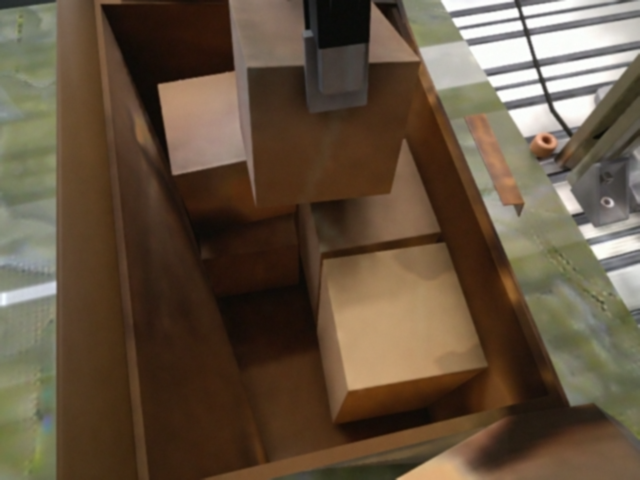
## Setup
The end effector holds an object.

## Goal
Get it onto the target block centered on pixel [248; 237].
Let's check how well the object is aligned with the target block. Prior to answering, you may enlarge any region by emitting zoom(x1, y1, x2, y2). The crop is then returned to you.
zoom(150, 0, 470, 320)
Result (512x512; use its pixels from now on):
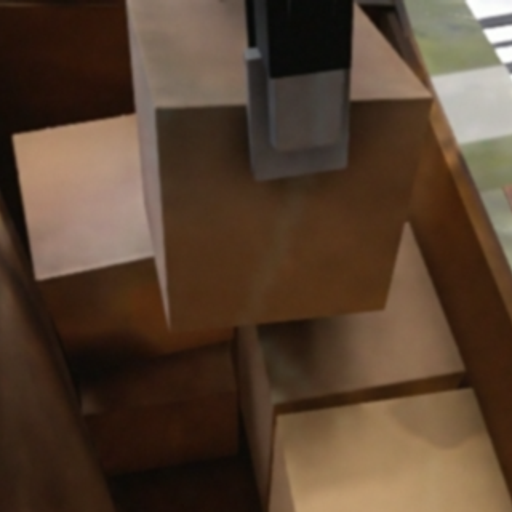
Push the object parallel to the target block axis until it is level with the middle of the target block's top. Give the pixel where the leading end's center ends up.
(254, 370)
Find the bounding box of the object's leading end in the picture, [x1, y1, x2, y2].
[143, 192, 386, 334]
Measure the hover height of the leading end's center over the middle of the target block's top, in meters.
0.0651
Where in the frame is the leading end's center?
(257, 254)
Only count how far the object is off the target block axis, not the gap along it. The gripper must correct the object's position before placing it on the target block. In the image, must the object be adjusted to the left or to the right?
To the left
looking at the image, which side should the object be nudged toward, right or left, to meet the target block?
left
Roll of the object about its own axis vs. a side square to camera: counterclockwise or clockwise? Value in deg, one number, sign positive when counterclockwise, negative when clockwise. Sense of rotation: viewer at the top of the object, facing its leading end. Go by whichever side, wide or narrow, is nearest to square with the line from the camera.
+15
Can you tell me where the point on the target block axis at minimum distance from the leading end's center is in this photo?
(132, 264)
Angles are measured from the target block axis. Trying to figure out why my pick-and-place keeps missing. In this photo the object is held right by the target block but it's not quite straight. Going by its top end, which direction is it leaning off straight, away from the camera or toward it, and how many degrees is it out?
Away from the camera, 15°
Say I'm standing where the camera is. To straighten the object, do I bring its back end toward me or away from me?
Toward
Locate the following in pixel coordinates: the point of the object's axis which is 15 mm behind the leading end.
(260, 208)
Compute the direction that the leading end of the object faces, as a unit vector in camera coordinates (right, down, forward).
[-0.08, 0.69, 0.72]
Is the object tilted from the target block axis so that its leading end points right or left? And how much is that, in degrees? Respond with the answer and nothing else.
5 deg left
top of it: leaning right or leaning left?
right
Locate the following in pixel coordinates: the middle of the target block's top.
(158, 379)
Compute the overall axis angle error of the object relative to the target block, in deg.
15
